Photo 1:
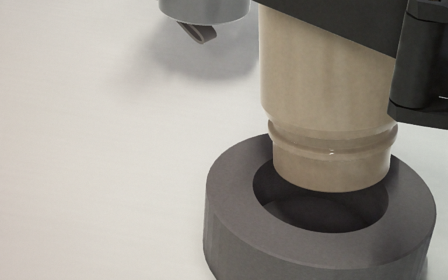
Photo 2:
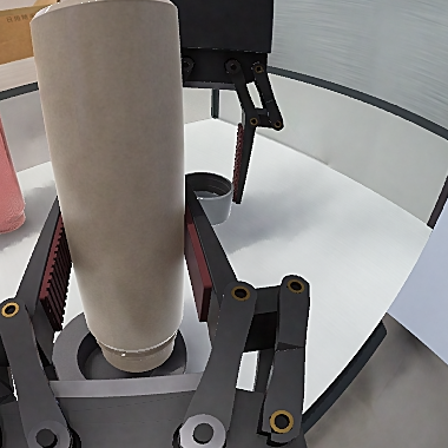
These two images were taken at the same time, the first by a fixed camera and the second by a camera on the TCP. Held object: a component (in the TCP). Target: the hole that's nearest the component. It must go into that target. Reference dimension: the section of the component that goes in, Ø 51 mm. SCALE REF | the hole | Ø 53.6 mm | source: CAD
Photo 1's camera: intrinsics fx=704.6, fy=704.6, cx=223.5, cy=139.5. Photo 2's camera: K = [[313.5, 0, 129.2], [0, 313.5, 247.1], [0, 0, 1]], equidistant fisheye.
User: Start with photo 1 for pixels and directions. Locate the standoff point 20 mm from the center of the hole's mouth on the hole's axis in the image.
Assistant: (327, 146)
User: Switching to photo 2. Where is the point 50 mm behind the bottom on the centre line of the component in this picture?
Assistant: (131, 284)
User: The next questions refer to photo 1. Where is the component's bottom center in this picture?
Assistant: (330, 162)
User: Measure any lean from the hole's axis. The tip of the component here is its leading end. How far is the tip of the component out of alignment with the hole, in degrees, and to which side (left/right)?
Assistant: 6 degrees, right
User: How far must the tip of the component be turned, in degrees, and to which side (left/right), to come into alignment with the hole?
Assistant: 6 degrees, left
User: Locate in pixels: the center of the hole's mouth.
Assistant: (320, 189)
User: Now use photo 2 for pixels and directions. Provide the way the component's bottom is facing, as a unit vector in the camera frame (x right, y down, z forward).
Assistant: [0.08, 0.83, 0.54]
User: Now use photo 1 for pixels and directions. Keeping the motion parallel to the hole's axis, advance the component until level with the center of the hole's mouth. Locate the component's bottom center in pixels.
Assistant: (329, 170)
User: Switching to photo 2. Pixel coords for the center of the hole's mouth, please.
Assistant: (117, 353)
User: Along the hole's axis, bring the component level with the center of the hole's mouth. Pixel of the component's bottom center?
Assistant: (137, 346)
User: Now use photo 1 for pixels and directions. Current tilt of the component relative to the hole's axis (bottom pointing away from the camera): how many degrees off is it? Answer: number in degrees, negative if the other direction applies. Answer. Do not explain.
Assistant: -3
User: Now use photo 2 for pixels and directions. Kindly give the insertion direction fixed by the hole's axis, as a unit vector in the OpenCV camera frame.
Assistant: [0.07, 0.76, 0.64]
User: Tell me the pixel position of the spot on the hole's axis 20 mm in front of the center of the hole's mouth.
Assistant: (113, 337)
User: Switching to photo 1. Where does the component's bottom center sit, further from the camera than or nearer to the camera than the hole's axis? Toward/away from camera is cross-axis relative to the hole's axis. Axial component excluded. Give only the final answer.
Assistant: further
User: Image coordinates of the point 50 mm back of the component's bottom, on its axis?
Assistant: (335, 46)
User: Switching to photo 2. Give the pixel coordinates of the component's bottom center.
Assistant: (137, 342)
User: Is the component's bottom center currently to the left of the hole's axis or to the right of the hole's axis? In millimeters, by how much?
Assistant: right, 14.0 mm
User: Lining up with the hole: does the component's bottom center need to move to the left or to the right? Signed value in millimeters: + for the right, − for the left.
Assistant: -14.0
